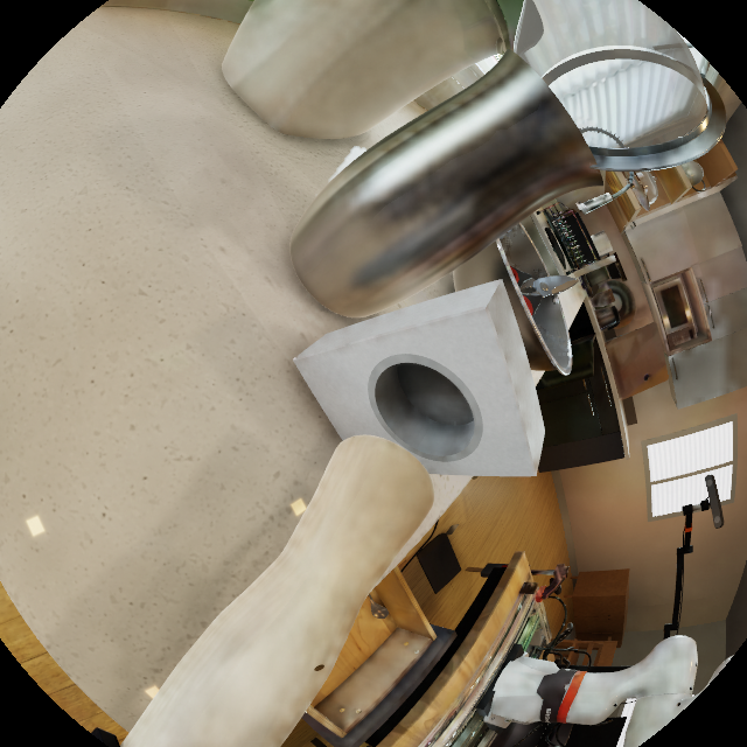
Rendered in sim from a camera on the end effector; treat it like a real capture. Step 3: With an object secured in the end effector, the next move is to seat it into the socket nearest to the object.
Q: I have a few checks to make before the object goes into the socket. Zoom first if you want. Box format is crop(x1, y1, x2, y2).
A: crop(110, 297, 560, 747)
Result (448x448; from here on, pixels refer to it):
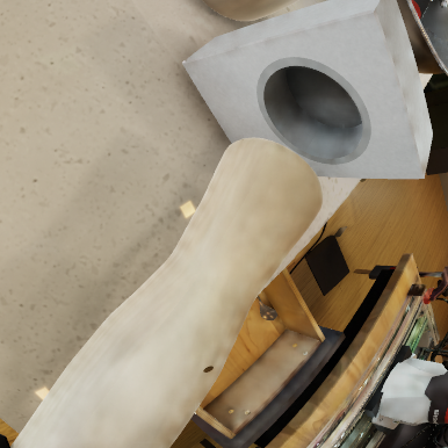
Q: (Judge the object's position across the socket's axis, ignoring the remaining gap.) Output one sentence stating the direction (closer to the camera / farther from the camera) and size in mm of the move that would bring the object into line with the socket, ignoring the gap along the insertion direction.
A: Move it 16.9 mm closer to the camera.
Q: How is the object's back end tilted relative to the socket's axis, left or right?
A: Right
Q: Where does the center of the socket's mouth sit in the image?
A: (311, 116)
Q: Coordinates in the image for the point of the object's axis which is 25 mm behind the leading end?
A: (247, 223)
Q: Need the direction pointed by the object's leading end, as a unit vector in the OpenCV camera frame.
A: [0.46, -0.57, 0.69]
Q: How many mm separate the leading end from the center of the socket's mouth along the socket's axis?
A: 19.5 mm
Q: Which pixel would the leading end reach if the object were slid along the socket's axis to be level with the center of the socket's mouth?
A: (299, 140)
